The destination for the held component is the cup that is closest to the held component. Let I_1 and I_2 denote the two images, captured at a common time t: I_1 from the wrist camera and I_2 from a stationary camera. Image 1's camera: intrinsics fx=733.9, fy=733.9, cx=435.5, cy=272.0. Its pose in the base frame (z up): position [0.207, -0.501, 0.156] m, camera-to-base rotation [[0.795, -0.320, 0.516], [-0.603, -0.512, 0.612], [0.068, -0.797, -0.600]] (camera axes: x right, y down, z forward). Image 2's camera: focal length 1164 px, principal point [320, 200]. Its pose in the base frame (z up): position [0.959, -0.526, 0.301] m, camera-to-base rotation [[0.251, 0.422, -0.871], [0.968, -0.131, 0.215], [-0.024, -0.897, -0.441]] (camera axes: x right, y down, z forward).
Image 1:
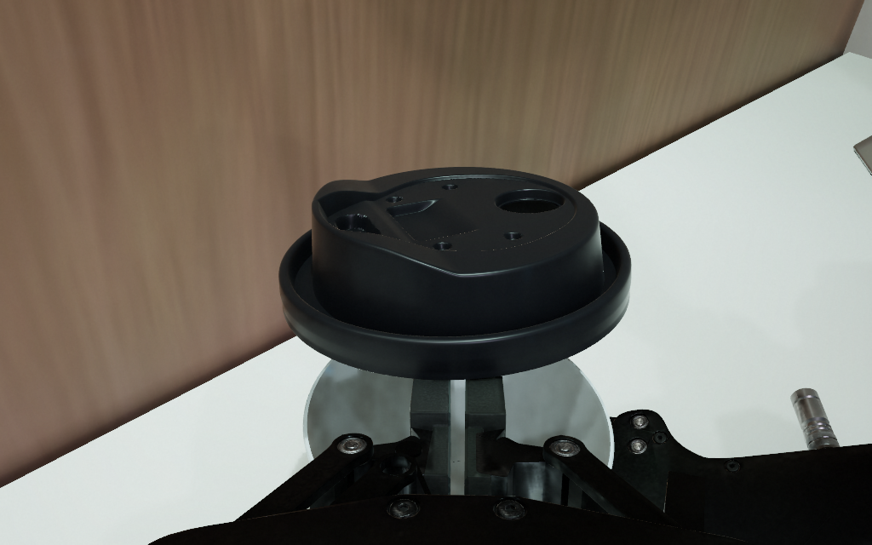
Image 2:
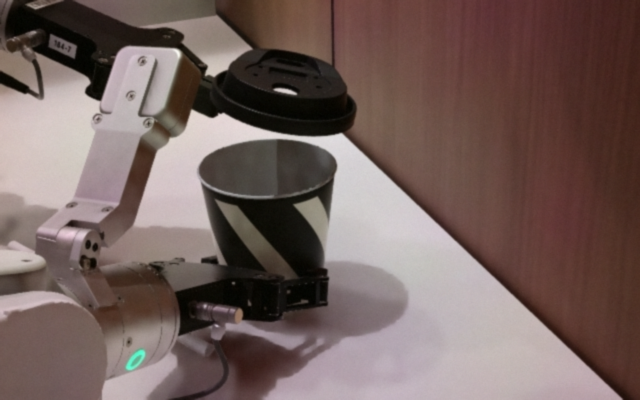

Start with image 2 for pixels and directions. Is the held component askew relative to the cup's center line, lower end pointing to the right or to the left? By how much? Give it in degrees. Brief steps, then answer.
Lower end at [282, 106]
20 mm back along its center line: [288, 76]
If it were straight, that would be at [281, 76]
The difference has a component of 7.2 px to the right
At about 1.66 px/mm, that's 7.2 / 1.66 = 4.3 mm
Its tail end leans asin(4.3 / 20) = 12° that way, so its lower end points to the left
Final answer: 12° left
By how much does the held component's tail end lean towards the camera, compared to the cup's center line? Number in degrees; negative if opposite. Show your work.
If it were straight, the held component would be seen about 68° from end-on
It's seen about 70° from end-on
Its tail end leans 70 - 68 = 2° further from the camera, so its lower end points nearer to the camera
Final answer: -2
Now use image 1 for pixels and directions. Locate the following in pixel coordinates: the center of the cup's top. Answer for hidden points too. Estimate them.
[459, 415]
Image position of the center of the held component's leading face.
[454, 282]
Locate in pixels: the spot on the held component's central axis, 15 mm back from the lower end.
[452, 230]
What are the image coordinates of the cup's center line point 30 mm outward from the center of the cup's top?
[469, 336]
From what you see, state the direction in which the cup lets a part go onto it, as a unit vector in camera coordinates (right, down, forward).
[-0.07, 0.80, 0.60]
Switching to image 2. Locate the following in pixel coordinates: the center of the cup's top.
[267, 166]
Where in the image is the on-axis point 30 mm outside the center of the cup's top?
[265, 121]
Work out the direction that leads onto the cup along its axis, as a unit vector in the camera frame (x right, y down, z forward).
[0.02, 0.90, 0.44]
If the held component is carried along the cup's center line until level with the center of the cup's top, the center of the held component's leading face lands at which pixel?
[285, 165]
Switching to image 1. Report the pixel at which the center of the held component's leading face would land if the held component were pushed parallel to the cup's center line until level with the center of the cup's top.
[443, 388]
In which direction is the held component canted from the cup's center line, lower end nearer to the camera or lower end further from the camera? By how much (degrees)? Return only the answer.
10° nearer
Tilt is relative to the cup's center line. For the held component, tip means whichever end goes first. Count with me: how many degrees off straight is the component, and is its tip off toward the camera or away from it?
10 degrees, toward the camera.
